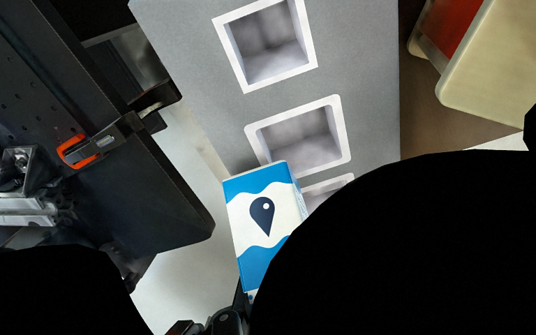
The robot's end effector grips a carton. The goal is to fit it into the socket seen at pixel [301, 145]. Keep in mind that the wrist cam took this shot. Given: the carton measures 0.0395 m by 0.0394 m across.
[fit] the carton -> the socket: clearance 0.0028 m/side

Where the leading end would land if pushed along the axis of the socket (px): (260, 172)
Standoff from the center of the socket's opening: 6 mm
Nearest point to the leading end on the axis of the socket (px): (304, 152)
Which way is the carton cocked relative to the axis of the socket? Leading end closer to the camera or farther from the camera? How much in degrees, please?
19 degrees closer
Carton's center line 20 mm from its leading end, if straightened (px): (266, 204)
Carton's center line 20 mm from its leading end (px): (269, 209)
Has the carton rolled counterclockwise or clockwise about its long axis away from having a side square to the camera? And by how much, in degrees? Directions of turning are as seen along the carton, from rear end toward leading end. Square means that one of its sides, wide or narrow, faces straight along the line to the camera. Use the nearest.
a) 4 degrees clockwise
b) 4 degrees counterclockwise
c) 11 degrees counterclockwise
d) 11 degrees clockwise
c
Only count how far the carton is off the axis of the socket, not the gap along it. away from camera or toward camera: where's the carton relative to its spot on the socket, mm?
away from camera, 13 mm
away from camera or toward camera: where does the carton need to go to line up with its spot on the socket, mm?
toward camera, 13 mm
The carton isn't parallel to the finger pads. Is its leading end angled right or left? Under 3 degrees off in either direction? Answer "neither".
neither
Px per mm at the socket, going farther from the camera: 1.2
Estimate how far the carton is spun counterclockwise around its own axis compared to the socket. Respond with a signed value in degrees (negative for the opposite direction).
+2
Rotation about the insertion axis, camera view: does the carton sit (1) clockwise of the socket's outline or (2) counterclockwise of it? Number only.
2
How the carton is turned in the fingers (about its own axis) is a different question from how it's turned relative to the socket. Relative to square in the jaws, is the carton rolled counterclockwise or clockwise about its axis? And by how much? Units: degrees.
2 degrees counterclockwise
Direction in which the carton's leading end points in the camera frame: [-0.23, -0.87, 0.44]
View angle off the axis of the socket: 43 degrees
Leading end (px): (261, 179)
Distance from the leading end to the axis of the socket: 32 mm
